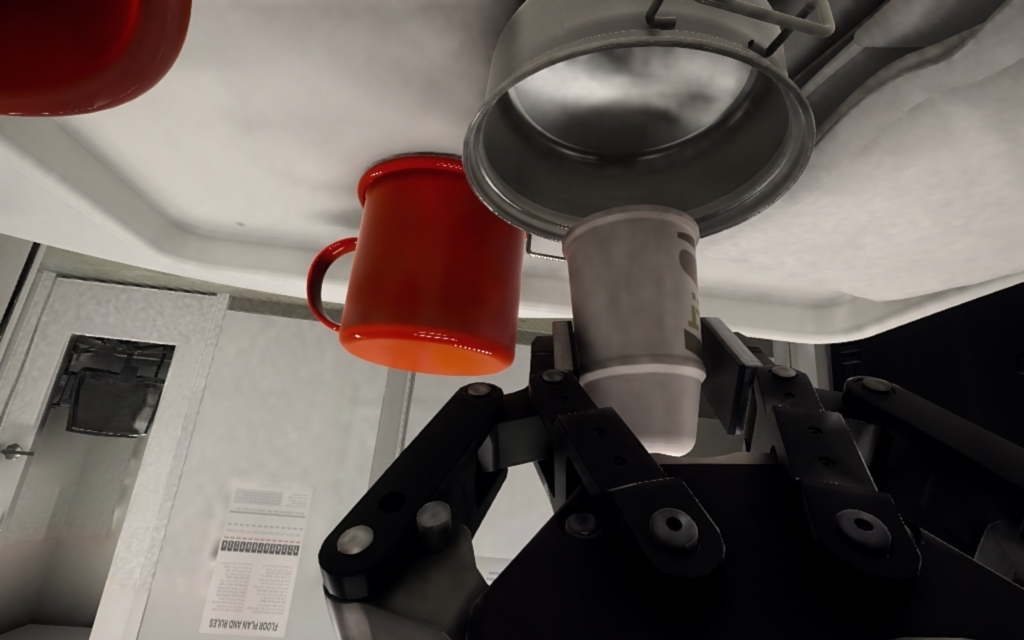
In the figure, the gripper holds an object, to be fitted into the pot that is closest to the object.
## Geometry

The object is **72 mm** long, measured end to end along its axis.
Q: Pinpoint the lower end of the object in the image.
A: (628, 241)

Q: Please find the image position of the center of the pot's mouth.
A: (624, 177)

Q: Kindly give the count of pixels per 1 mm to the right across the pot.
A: 3.4

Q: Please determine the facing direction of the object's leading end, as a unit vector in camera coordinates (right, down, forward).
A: [0.01, -0.94, 0.34]

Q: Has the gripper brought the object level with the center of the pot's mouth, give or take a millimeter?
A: no

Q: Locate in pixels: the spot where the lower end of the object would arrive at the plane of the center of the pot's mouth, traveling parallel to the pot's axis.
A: (628, 219)

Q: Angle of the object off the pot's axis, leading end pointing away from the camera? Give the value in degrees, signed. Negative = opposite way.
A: 1.9

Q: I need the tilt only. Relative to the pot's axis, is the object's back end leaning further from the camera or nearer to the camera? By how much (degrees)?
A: nearer, 1.9 deg

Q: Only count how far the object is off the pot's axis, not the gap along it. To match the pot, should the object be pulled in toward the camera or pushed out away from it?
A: Pulled in

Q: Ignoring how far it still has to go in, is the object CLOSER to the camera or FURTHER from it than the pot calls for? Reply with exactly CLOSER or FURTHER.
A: FURTHER

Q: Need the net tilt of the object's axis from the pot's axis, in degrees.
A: 5.4 deg
